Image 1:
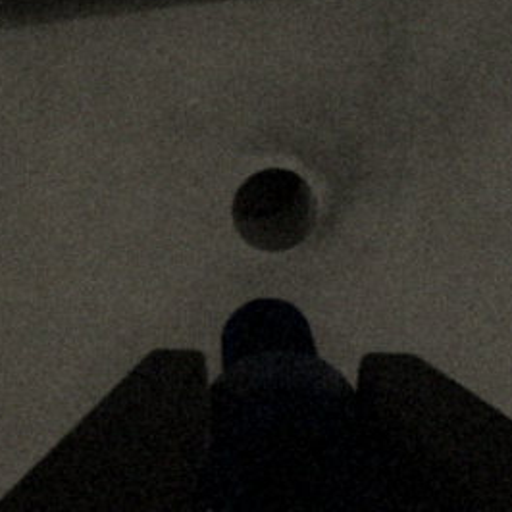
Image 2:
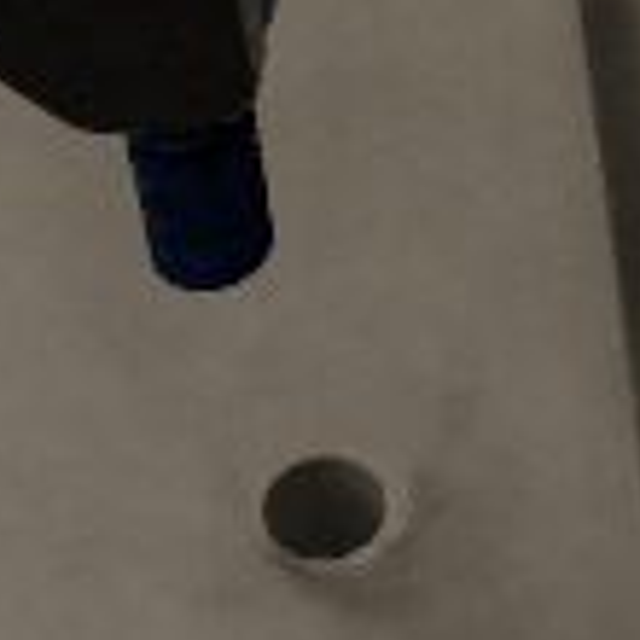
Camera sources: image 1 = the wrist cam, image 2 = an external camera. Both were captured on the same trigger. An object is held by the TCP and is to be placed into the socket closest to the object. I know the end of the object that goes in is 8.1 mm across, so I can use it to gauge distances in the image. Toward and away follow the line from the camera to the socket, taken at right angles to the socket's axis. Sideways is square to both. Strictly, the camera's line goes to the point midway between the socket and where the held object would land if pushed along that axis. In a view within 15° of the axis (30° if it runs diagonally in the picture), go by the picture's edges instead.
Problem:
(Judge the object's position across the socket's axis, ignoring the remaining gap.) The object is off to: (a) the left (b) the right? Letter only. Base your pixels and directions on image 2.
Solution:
a
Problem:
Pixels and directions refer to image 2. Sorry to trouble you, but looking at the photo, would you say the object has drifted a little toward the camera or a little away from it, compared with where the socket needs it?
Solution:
away
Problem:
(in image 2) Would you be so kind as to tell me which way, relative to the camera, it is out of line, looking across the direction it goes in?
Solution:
Away from the camera
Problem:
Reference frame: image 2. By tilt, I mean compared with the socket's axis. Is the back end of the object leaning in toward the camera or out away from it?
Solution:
away
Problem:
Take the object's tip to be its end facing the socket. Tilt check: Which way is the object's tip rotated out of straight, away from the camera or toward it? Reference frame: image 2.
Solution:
The tip is rotated 3° toward the camera.
